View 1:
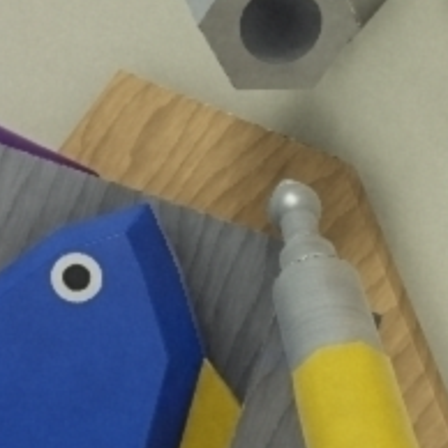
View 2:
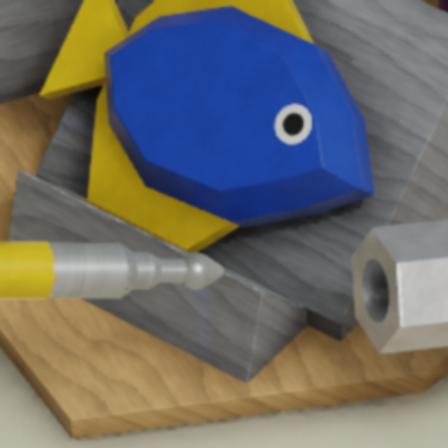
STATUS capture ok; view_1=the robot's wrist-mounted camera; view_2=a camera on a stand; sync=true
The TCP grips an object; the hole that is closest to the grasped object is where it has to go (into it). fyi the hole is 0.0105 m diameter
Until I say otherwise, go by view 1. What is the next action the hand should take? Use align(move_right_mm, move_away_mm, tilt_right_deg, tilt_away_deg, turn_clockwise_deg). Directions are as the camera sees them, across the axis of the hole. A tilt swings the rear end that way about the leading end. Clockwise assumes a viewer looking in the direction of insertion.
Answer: align(8.0, -3.9, 6, 1, 0)

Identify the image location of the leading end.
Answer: [287, 184]

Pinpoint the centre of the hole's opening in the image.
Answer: [281, 25]

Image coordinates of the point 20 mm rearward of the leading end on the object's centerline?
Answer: [321, 304]

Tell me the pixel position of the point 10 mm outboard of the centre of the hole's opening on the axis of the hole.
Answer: [303, 65]

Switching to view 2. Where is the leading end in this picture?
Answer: [222, 270]

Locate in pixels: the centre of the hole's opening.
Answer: [375, 290]

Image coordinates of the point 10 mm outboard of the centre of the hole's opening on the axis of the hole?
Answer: [319, 297]

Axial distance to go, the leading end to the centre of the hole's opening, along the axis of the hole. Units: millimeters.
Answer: 23.8 mm

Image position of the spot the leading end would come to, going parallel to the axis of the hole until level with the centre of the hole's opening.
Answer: [355, 256]

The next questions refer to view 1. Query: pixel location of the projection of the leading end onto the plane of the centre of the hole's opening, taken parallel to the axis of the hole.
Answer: [237, 79]
